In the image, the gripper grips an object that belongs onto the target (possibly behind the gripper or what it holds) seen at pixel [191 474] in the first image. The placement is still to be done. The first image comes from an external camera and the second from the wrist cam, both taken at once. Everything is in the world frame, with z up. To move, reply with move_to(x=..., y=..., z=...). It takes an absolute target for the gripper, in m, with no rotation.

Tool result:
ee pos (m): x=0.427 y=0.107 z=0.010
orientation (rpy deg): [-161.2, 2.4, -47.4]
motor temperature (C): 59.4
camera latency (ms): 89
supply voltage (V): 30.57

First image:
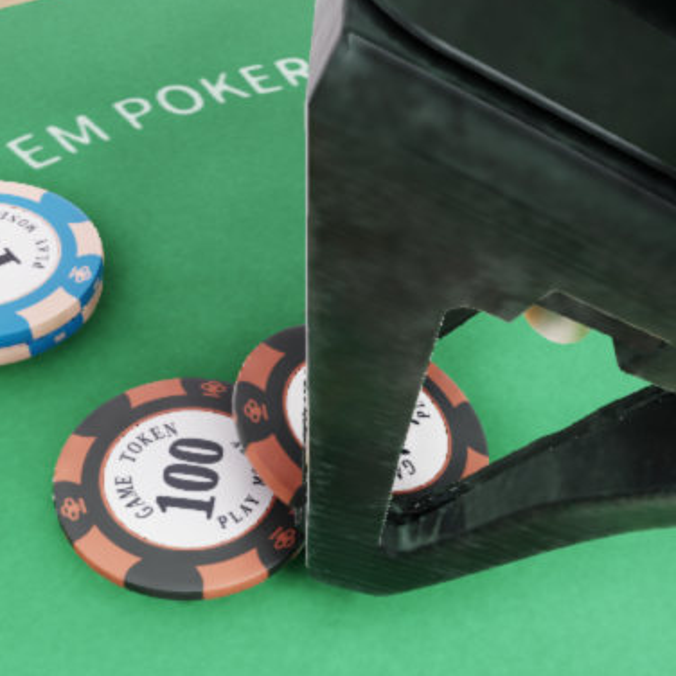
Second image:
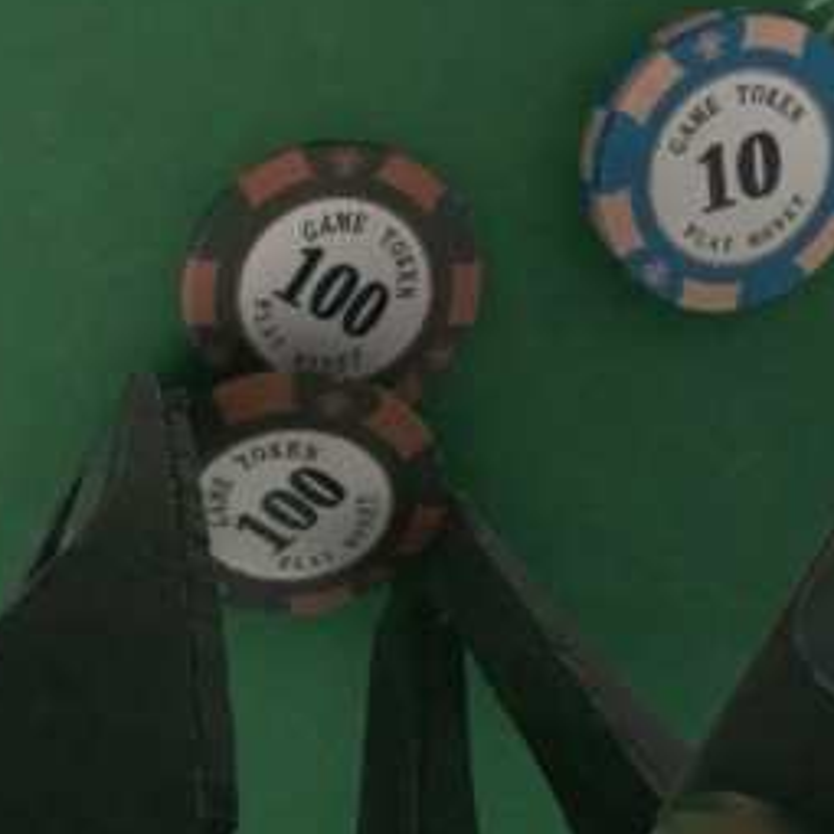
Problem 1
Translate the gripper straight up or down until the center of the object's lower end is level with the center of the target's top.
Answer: move_to(x=0.427, y=0.107, z=0.004)
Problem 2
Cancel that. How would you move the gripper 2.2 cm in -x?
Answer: move_to(x=0.405, y=0.107, z=0.010)
